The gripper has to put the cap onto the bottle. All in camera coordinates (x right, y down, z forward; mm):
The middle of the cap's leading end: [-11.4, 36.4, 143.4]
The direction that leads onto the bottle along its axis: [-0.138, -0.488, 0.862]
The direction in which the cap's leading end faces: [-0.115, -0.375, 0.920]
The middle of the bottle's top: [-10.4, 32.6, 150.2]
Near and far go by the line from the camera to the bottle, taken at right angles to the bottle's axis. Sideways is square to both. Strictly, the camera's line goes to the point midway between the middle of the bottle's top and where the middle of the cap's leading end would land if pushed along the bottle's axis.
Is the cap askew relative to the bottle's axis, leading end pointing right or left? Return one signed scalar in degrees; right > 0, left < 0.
+1

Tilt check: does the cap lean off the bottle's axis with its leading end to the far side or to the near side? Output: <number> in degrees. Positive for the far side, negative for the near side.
+7

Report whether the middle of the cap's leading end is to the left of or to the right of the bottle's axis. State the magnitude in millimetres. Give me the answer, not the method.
left, 2.1 mm
